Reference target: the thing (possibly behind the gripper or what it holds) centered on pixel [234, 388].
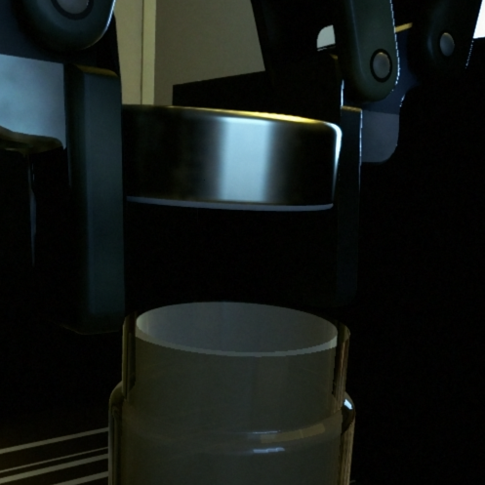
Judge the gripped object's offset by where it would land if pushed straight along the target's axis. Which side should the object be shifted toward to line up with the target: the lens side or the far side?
the lens side

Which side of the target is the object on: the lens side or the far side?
the far side

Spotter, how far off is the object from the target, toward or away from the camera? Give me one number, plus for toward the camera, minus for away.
-4.7 mm

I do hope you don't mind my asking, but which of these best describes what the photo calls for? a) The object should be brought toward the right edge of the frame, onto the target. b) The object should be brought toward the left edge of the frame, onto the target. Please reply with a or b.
a

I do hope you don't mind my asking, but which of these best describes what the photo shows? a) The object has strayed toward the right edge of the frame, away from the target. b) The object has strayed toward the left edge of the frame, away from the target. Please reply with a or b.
b
